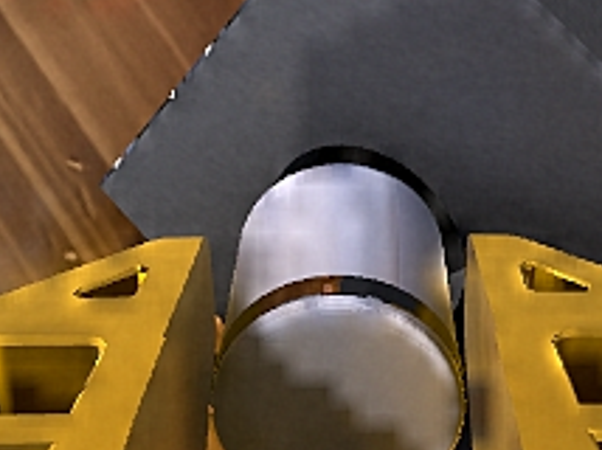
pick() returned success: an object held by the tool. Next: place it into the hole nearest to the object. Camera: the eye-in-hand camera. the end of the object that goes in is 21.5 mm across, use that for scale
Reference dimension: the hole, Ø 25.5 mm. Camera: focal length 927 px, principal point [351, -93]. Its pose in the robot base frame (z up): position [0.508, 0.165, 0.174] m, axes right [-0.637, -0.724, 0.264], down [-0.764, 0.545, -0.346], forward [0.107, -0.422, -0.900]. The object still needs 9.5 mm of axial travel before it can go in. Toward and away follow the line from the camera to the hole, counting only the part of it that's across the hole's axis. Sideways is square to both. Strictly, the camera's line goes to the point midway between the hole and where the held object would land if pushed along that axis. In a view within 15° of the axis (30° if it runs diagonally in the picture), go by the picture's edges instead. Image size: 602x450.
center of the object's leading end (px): [341, 249]
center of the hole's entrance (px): [362, 244]
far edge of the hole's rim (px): [313, 307]
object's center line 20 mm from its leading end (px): [338, 395]
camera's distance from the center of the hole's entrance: 11.7 cm
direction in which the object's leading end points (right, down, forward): [0.00, -0.28, 0.96]
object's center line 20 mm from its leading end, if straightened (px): [243, 375]
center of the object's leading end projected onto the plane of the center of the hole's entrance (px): [376, 204]
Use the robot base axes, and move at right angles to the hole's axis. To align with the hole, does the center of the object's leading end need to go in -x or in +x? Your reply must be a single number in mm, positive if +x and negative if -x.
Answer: -3
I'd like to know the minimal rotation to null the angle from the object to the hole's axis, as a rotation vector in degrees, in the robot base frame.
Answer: [-17, 11, -15]
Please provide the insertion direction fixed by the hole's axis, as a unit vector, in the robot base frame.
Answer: [0.00, -0.80, -0.60]
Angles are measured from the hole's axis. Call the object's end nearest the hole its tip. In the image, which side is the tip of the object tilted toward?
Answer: Left
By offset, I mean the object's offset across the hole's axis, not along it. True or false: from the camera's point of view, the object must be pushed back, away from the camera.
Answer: True
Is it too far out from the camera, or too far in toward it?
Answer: Too far in toward the camera, 6 mm.
